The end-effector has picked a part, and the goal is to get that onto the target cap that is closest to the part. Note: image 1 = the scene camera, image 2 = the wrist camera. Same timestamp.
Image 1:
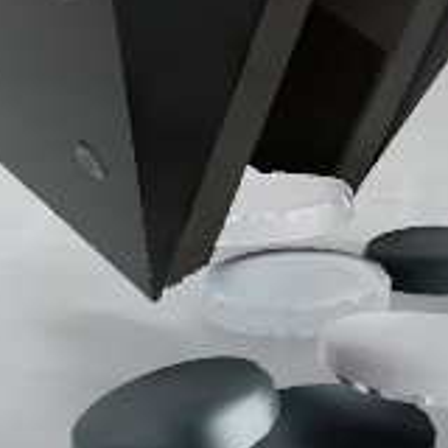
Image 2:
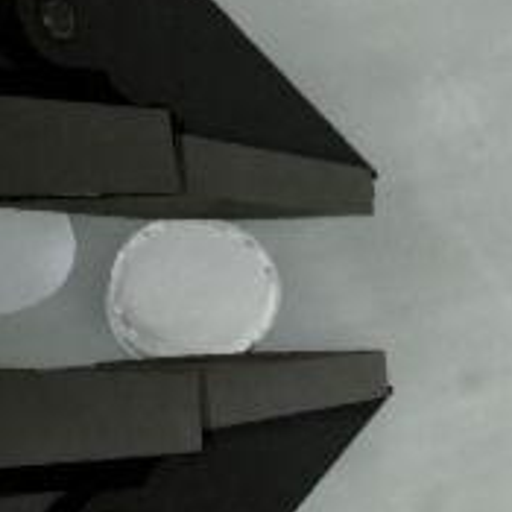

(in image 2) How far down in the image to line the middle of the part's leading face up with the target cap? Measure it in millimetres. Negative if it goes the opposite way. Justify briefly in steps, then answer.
Leading end at [198, 288], target cap at [187, 307]
Gap along the axis ≈ 6.1 mm
Pushed straight on, it lands at [205, 287]
Its miss has a component of 19.6 px up in the image
Scale that way ≈ 7.3 px/mm
Offset = 19.6 / 7.3 = 2.7 mm
=> 2.7

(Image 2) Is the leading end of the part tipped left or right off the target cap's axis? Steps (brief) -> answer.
Leading end at [198, 288]
10 mm back along its center line: [193, 291]
If it were straight, that would be at [187, 290]
The difference has a component of 5.5 px right
At about 9.13 px/mm, that's 5.5 / 9.13 = 0.6 mm
Its back end leans asin(0.6 / 10) = 3° that way, so its leading end points left
=> Left

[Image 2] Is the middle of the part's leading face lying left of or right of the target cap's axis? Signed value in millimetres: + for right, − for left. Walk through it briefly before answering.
Leading end at [198, 288], target cap at [187, 307]
Gap along the axis ≈ 6.1 mm
Pushed straight on, it lands at [205, 287]
Its miss has a component of 19.5 px right
Scale that way ≈ 8.31 px/mm
Offset = 19.5 / 8.31 = 2.3 mm
=> 2.3

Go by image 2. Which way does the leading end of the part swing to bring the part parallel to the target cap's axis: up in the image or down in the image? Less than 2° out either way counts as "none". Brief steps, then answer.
Leading end at [198, 288]
10 mm back along its center line: [193, 291]
If it were straight, that would be at [187, 290]
The difference has a component of 0.7 px down in the image
At about 8.01 px/mm, that's 0.7 / 8.01 = 0.1 mm
Its back end leans asin(0.1 / 10) = 1° that way, so its leading end points up in the image
=> none

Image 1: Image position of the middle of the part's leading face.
[255, 219]

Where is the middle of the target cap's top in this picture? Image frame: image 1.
[293, 274]

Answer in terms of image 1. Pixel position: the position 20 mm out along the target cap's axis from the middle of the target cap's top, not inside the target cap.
[286, 75]

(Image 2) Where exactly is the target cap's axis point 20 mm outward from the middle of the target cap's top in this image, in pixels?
[163, 313]

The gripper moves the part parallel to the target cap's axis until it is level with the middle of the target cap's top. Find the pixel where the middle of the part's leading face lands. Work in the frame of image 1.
[258, 277]

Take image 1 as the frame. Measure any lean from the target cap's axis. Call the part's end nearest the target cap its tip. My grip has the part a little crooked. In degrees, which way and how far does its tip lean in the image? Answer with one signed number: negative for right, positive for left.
-2°

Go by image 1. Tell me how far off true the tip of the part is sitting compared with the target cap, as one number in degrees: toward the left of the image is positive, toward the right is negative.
-2°
